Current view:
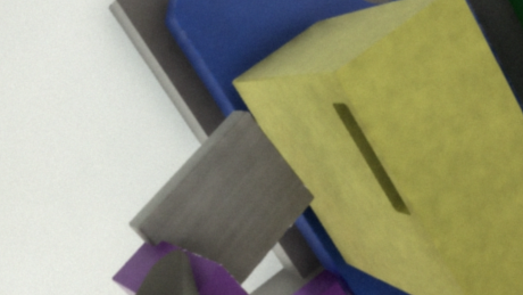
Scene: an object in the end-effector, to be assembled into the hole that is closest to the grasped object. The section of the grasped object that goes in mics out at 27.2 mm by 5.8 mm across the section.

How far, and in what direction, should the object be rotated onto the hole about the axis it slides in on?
10 degrees counterclockwise
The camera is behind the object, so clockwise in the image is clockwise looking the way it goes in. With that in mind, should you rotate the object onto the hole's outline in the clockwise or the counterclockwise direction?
Rotate it in the counterclockwise direction.
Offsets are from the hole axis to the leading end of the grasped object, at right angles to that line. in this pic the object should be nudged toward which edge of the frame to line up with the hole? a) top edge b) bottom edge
b
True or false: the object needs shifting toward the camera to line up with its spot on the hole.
True
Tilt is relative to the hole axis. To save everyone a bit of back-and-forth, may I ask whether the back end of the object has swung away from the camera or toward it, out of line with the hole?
Toward
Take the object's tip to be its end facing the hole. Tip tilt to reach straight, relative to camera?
7° toward the camera.
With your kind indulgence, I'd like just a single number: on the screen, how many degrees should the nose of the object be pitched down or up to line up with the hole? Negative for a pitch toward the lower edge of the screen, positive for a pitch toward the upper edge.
-12°
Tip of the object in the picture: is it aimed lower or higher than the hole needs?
higher
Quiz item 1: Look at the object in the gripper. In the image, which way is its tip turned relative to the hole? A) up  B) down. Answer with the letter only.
A
